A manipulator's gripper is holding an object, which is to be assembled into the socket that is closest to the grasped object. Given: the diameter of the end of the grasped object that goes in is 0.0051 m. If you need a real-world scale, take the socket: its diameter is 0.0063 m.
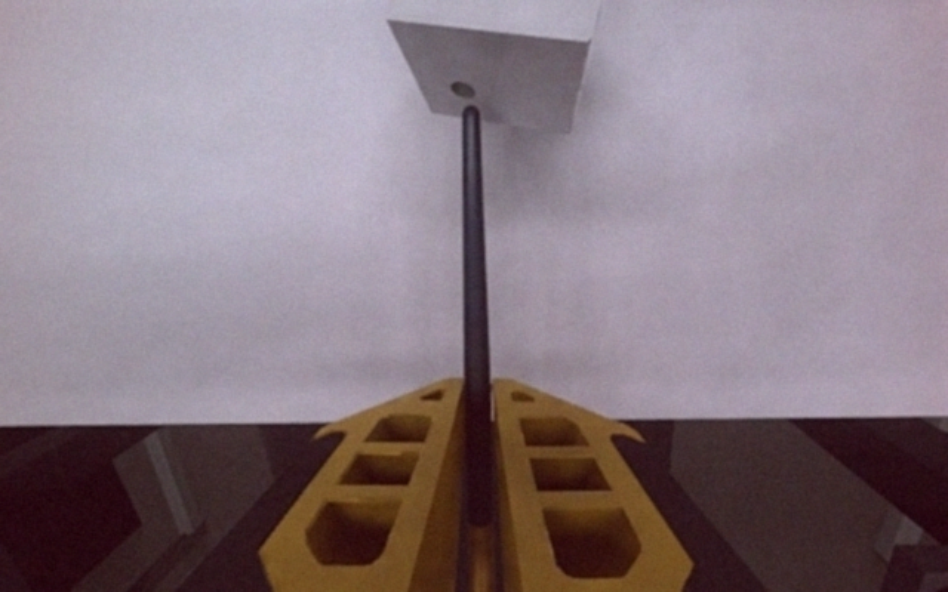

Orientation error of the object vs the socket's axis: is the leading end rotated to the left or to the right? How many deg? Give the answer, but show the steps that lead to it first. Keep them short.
Leading end at (470, 106)
50 mm back along its center line: (475, 308)
If it were straight, that would be at (420, 304)
The difference has a component of 56.0 px to the right
At about 3.97 px/mm, that's 56.0 / 3.97 = 14.1 mm
Its back end leans asin(14.1 / 50) = 16° that way, so its leading end points to the left
Answer: left, 16 degrees

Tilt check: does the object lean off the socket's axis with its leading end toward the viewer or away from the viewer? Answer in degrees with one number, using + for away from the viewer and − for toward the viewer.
-5
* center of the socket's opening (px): (462, 90)
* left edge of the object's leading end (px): (462, 105)
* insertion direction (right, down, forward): [0.24, -0.97, 0.02]
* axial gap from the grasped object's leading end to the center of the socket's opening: 3.2 mm
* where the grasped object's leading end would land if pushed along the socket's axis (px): (473, 93)
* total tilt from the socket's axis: 17 degrees
